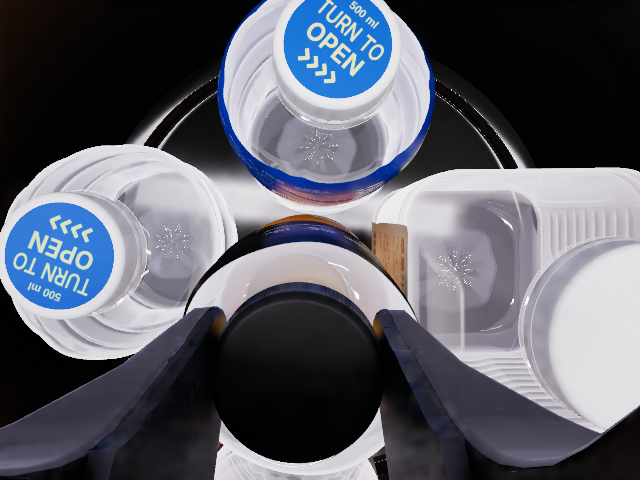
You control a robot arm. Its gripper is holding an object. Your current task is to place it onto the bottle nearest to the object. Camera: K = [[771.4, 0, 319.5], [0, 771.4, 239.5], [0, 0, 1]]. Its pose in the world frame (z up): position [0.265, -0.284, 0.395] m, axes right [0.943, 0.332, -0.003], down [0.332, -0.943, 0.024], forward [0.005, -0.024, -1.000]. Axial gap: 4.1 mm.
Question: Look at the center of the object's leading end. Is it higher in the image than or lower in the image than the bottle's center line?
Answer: higher
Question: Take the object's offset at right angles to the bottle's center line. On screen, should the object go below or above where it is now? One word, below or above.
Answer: below
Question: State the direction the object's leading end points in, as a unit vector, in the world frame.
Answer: [-0.02, 0.04, -1.00]
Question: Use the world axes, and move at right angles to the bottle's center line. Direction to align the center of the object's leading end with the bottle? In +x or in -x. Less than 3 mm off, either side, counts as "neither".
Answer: neither
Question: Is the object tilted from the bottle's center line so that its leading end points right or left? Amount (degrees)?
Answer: 0 deg
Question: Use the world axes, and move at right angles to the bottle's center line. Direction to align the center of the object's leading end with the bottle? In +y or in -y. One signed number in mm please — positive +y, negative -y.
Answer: -8.3
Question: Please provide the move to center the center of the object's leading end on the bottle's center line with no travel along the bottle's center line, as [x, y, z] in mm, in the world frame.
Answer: [1.8, -8.3, 0.0]
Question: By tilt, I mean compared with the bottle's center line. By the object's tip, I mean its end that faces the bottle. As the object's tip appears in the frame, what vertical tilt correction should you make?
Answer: Tip tilted down
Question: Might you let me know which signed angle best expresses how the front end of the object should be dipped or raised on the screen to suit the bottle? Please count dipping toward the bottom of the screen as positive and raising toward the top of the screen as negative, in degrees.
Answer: +3°
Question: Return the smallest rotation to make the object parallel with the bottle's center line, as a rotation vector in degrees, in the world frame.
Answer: [-2, -1, 0]
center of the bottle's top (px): x=293, y=404
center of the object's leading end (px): x=298, y=363
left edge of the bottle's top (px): x=227, y=404
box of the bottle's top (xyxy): [227, 338, 360, 470]
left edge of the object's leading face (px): x=215, y=363
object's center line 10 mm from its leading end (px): x=297, y=377
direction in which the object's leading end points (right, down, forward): [0.00, -0.07, 1.00]
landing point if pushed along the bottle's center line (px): x=299, y=359
